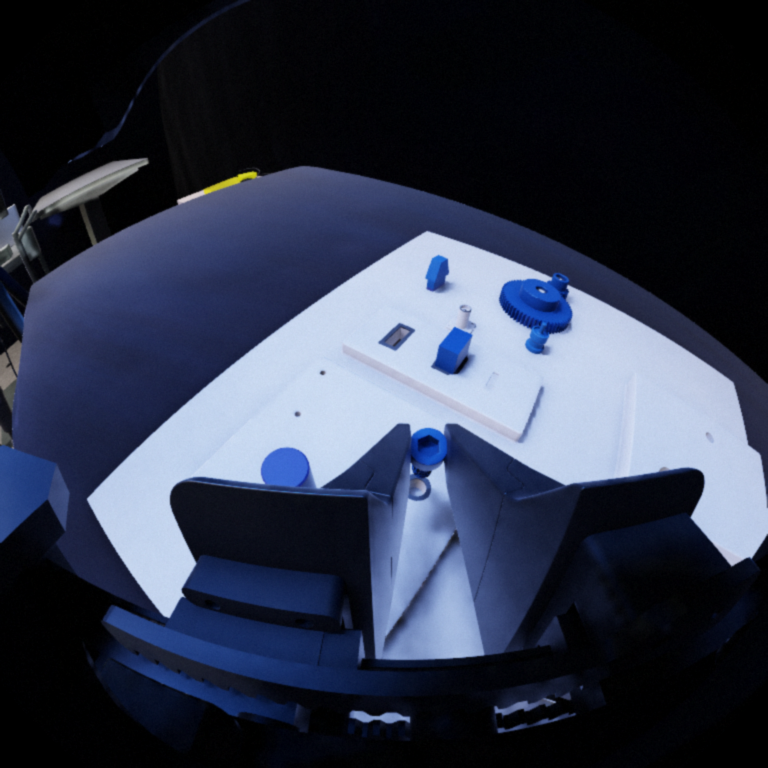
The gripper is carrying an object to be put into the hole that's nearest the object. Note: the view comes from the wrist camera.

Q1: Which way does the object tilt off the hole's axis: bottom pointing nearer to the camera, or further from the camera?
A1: further
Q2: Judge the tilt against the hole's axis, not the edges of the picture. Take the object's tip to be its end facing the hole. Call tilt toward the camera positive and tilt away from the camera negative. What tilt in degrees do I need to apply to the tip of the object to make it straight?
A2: +13°
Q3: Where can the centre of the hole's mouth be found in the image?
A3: (416, 487)
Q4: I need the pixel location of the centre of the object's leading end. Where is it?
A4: (422, 468)
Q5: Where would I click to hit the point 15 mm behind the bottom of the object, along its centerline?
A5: (425, 457)
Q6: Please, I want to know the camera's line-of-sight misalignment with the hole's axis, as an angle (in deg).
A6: 25
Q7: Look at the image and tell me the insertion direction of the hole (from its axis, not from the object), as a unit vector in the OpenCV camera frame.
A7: [-0.04, 0.66, 0.75]
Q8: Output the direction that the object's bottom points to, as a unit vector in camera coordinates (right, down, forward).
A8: [0.03, 0.48, 0.88]
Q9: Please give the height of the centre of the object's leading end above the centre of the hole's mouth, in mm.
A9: 18.2
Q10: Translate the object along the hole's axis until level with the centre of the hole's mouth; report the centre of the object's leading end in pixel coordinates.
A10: (416, 487)
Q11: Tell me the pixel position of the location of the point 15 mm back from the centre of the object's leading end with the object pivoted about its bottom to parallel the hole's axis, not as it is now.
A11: (427, 449)
